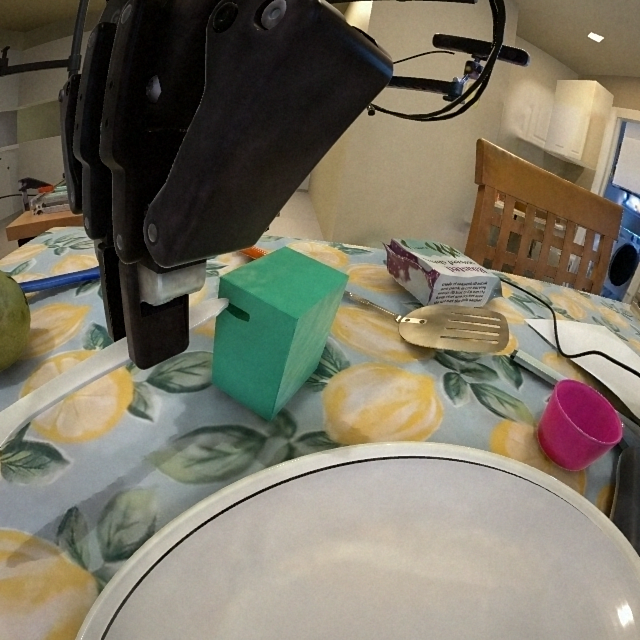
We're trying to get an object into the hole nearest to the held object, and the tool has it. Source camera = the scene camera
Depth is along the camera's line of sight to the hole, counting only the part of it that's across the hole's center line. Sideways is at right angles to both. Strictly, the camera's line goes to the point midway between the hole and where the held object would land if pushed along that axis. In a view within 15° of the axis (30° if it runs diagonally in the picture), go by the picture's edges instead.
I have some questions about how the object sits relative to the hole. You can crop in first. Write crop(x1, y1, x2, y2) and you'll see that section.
crop(160, 240, 260, 340)
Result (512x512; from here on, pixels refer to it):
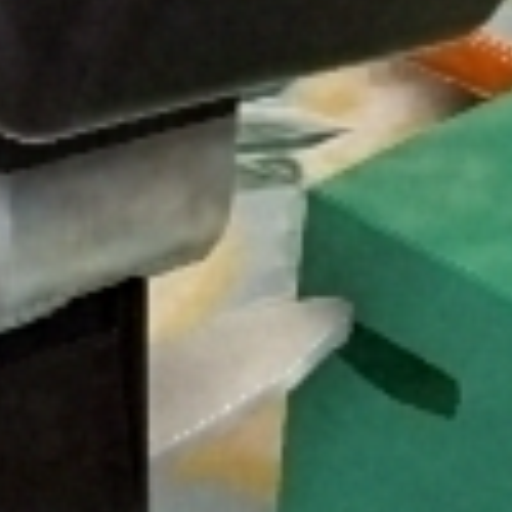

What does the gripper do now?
Swing the object's tail end 3° toward the bottom of the picture and 6° nearer to the camera, pivoting on its leading end. Shift the object 6.3 mm toward the bottom of the picture. Then slide it straight in.

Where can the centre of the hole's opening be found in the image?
(392, 369)

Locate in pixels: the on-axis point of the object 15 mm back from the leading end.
(208, 380)

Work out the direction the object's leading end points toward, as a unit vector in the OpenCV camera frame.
[0.54, -0.39, 0.74]

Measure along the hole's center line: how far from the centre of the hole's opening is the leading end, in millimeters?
1.7 mm

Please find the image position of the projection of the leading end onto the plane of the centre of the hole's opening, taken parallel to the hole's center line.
(357, 305)

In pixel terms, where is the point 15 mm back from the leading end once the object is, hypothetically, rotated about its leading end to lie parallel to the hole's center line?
(222, 384)

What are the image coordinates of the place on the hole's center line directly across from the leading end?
(379, 377)

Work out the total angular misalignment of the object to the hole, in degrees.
7
